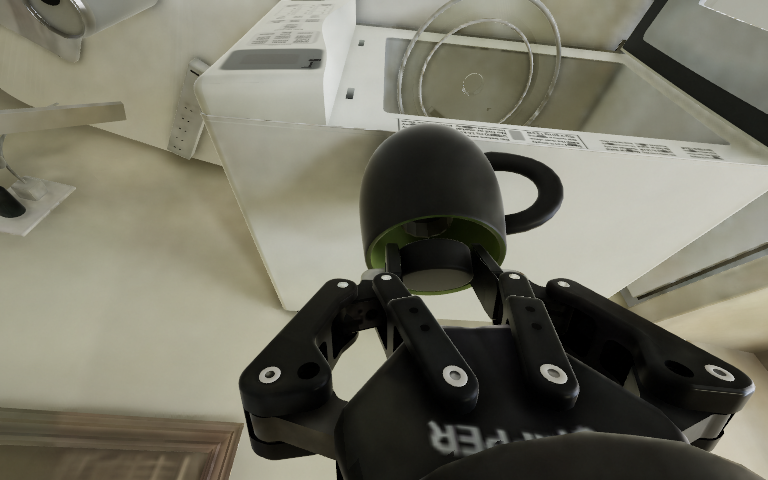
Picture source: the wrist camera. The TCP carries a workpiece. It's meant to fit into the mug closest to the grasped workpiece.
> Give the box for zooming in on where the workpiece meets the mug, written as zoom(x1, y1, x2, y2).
zoom(360, 40, 640, 320)
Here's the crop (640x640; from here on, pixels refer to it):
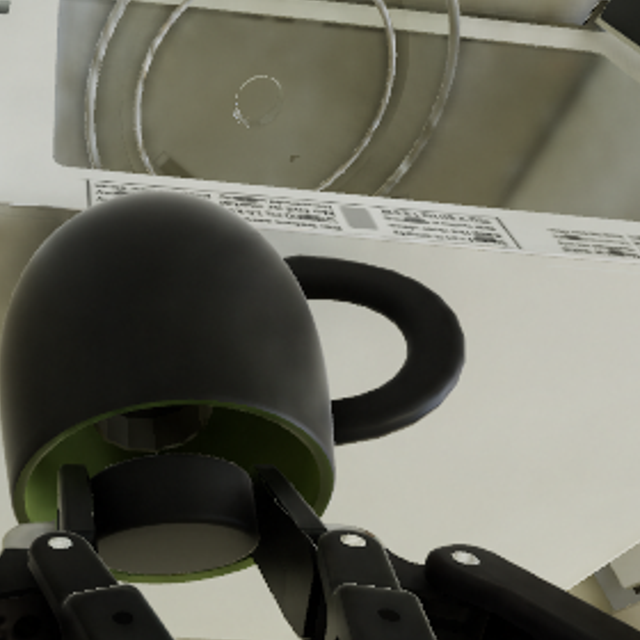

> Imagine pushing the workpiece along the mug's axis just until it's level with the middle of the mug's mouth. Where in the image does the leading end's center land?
[163, 470]

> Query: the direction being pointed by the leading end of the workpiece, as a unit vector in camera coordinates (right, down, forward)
[0.00, -0.90, 0.44]

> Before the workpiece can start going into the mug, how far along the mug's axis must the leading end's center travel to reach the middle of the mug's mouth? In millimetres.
5.7 mm

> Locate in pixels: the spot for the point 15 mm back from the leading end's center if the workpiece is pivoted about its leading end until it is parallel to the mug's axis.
[170, 537]

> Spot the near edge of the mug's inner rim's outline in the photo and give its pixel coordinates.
[157, 407]

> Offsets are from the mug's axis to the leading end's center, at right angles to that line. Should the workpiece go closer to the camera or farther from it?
Farther

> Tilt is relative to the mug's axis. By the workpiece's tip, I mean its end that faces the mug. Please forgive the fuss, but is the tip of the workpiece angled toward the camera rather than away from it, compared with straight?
Yes

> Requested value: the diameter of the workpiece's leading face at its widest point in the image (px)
168 px

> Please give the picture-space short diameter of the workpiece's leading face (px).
66 px

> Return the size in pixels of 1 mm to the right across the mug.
3.6

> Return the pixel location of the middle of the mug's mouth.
[168, 507]

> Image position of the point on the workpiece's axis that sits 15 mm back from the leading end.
[169, 543]

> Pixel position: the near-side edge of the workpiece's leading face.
[160, 451]

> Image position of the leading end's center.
[164, 487]

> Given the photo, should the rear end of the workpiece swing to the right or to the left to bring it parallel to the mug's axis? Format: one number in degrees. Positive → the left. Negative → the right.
-1
